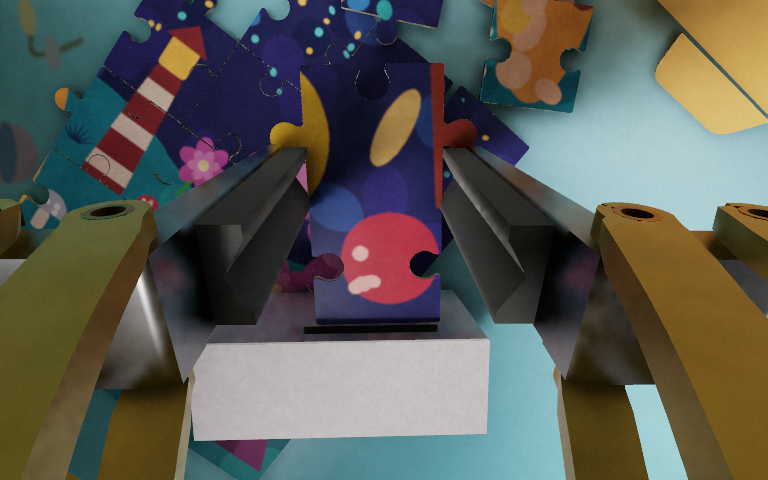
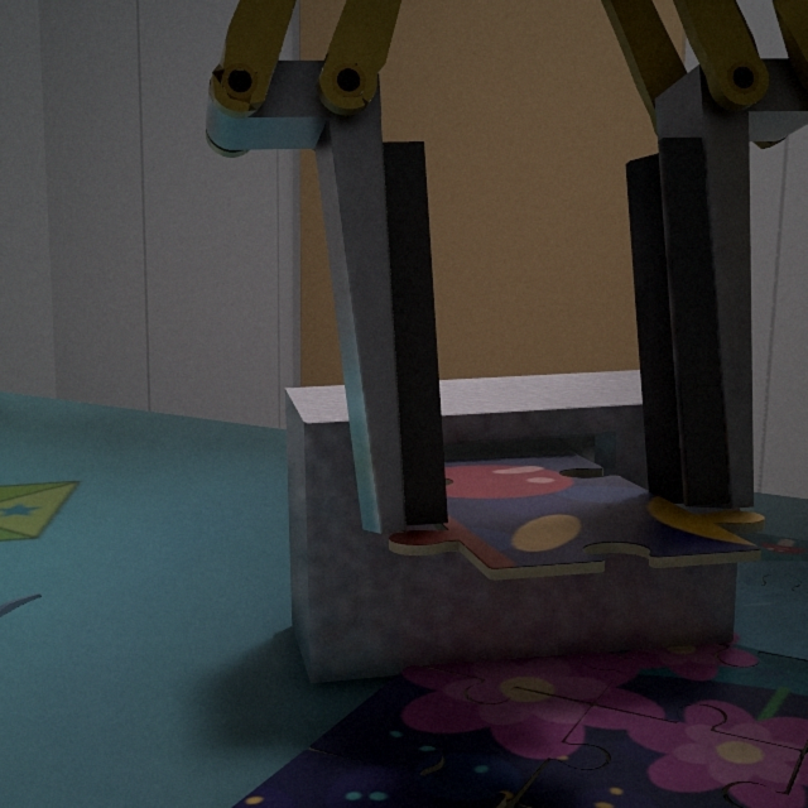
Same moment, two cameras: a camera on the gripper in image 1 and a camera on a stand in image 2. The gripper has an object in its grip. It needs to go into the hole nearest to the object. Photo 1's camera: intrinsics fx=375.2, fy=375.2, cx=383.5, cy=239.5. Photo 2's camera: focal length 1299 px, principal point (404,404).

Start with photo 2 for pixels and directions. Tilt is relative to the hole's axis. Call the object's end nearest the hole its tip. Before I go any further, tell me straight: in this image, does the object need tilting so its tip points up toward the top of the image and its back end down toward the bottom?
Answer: Yes
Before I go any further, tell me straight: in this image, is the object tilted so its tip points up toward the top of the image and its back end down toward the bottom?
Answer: No
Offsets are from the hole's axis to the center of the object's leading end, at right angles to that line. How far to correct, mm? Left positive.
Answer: -2.8 mm
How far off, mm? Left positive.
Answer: 2.8 mm
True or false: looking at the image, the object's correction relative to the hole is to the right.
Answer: True
